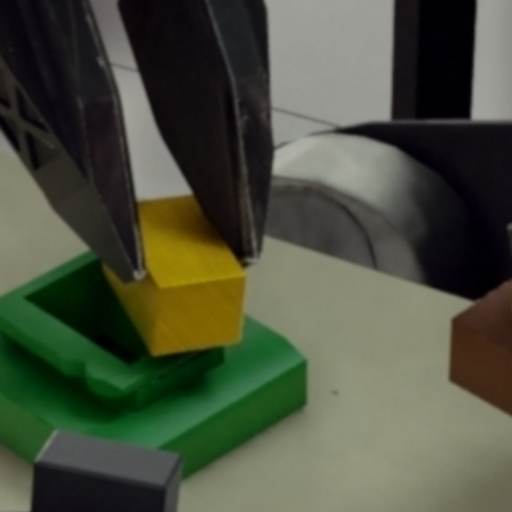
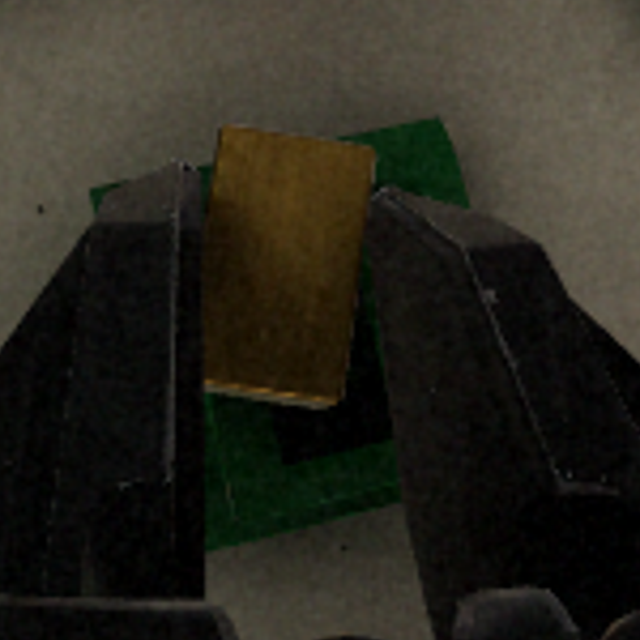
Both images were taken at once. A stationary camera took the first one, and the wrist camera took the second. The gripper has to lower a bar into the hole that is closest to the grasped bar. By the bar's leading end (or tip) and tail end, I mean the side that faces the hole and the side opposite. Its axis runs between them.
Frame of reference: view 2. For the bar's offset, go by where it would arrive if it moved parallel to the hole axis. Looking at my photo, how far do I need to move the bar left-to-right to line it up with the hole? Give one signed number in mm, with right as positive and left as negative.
+7.3 mm

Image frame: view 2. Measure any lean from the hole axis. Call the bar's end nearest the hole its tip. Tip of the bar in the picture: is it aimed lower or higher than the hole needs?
lower

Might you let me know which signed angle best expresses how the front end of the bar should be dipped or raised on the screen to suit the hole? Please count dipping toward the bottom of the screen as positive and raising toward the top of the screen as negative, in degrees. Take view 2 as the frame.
-2.7°

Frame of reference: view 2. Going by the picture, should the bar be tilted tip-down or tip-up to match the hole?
tip-up

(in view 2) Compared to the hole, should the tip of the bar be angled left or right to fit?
Left.

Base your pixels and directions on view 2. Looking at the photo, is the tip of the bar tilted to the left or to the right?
To the right.

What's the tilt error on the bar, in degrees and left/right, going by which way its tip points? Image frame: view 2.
5.5° right

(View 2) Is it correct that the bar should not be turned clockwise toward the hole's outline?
Yes

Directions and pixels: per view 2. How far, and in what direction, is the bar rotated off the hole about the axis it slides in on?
22.4 degrees clockwise

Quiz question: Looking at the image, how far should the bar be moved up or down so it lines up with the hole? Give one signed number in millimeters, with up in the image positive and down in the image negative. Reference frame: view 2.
-6.8 mm

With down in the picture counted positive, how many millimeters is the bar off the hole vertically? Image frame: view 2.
-6.8 mm

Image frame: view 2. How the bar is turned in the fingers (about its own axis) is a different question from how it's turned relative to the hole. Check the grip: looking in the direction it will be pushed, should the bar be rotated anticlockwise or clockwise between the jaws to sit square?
It should be rotated anticlockwise between the jaws.

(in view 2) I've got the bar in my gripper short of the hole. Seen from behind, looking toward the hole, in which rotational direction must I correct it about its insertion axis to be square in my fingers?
Counter-clockwise
